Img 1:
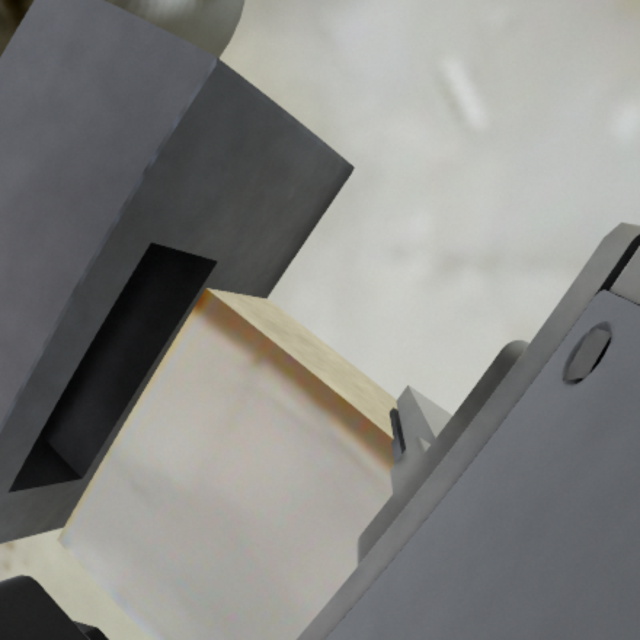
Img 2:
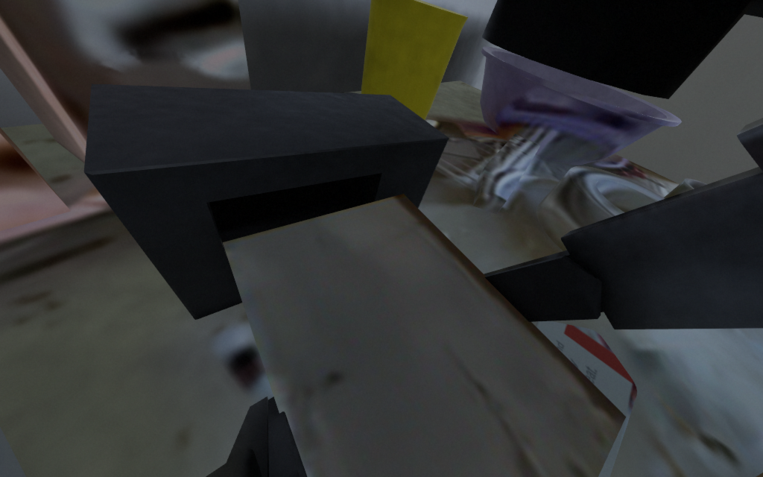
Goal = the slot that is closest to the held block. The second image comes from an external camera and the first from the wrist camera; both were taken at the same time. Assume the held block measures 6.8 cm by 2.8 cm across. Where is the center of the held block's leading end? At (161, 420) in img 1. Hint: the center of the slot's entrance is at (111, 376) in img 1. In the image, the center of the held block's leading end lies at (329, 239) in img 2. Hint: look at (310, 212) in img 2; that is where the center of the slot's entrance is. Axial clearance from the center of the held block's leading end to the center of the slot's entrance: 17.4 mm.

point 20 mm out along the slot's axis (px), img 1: (168, 429)
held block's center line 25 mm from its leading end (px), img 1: (239, 492)
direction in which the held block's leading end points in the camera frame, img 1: [-0.71, -0.62, 0.33]
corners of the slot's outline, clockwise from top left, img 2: (206, 202), (382, 173), (370, 218), (227, 258)
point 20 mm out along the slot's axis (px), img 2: (330, 245)
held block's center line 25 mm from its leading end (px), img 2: (360, 288)
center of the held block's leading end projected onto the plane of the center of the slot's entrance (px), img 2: (311, 211)
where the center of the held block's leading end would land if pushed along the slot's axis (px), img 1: (111, 374)
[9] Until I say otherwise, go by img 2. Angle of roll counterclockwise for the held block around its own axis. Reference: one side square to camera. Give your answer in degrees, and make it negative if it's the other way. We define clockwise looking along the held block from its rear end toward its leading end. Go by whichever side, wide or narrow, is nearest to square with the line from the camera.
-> -23
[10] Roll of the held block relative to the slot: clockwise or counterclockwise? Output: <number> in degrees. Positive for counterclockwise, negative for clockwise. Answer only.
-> 2
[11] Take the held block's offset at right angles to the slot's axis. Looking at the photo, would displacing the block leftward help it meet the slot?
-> Yes
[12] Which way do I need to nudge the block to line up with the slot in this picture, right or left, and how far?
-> Left, 0.8 mm
